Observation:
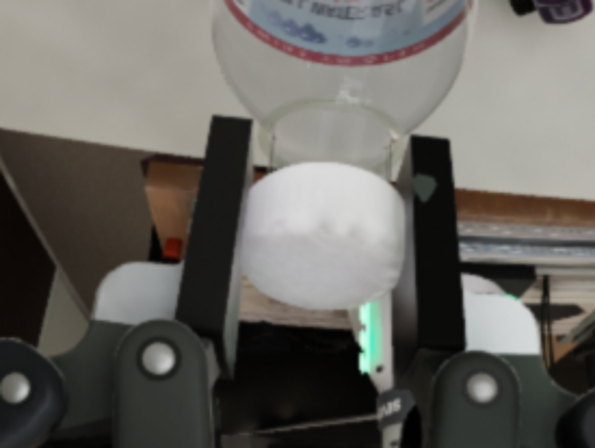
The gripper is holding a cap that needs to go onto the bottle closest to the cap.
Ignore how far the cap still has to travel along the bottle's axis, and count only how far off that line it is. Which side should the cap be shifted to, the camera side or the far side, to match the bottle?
The far side, 1.5 mm.
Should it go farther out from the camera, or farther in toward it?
Farther out from the camera, 1.5 mm.
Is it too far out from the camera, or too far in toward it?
Too far in toward the camera, 1.5 mm.
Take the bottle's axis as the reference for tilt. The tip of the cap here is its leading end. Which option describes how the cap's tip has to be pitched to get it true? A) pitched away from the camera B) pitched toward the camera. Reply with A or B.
B
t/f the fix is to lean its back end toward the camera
false
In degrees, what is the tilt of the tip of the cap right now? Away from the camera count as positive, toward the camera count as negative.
+10°
